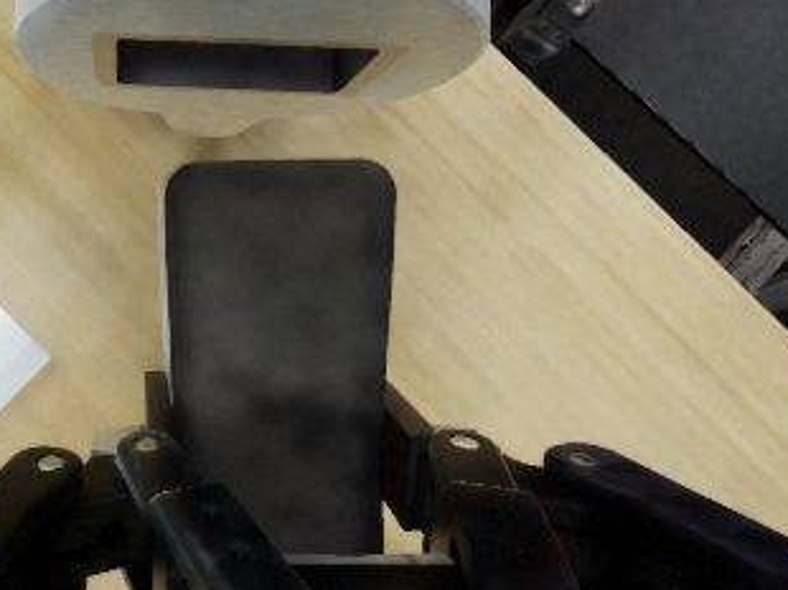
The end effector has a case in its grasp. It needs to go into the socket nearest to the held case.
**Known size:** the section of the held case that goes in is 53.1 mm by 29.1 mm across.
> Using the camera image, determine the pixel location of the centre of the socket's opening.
(236, 69)

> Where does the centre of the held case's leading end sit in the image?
(268, 157)

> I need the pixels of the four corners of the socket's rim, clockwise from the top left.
(111, 38), (387, 49), (336, 93), (117, 84)

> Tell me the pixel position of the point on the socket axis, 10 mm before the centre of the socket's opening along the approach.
(234, 110)

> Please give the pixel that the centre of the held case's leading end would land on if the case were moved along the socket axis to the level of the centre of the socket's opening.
(272, 74)

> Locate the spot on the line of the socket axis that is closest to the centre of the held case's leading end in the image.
(232, 154)

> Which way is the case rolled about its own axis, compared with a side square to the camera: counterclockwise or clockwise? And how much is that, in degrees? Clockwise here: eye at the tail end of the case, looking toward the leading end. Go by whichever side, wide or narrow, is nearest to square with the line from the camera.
11° clockwise

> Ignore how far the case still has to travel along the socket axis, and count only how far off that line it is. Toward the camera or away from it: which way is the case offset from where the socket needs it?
Away

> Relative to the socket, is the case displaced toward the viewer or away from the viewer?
Away from the viewer

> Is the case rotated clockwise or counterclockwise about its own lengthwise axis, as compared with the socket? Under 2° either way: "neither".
neither

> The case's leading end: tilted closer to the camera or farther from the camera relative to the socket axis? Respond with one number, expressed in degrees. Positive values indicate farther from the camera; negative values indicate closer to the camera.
-8

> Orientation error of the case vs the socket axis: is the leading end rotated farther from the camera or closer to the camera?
Closer

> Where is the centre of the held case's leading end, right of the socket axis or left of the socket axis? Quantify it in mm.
8.4 mm right

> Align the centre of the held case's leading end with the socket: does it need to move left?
Yes

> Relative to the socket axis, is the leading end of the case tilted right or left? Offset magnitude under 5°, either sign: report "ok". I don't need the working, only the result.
ok

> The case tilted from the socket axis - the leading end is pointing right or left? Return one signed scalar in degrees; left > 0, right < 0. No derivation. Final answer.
2

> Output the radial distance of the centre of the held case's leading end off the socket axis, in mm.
9.4
